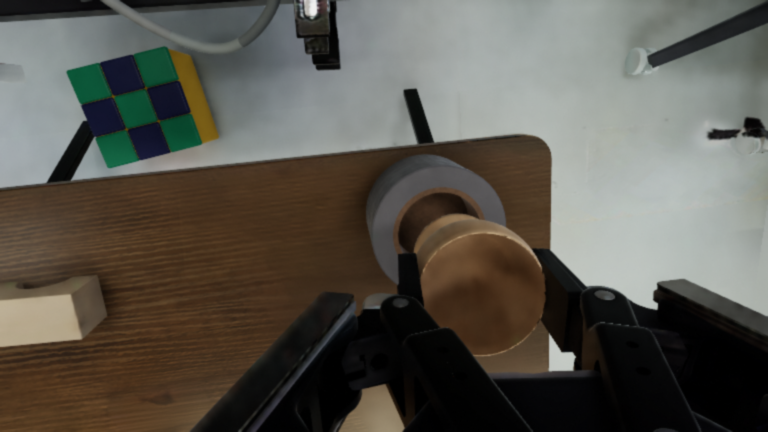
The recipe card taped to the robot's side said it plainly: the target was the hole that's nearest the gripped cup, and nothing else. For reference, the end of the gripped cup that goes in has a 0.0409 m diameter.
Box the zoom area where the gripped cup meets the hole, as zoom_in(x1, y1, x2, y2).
zoom_in(310, 150, 560, 400)
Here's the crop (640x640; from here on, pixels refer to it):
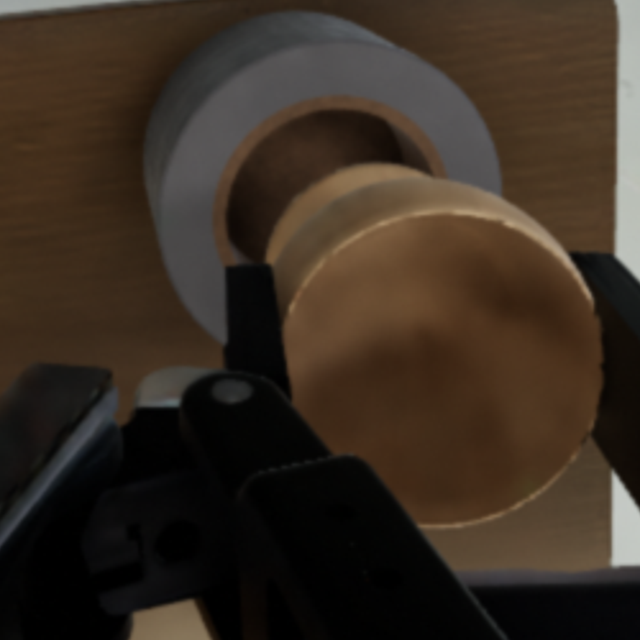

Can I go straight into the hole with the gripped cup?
No. Tilt the gripped cup's rear end 7° right and 7° down in the image, pivoting on its leading end. Then slide it straight in.
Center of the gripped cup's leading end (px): [373, 270]
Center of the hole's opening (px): [332, 214]
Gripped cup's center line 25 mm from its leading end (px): [397, 306]
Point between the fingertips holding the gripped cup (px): [410, 309]
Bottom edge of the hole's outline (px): [329, 314]
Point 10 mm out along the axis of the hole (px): [343, 228]
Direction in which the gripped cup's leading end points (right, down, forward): [0.01, -0.15, 0.99]
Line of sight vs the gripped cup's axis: 16°
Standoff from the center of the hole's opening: 0.0343 m
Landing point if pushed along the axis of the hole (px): [331, 215]
